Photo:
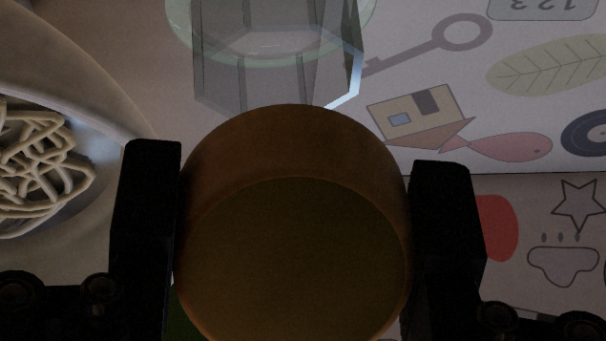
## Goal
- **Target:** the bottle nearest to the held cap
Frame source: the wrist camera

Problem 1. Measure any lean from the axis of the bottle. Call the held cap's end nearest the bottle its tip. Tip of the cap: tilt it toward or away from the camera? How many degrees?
Toward, 29°

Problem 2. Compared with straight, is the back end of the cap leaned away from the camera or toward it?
Toward the camera
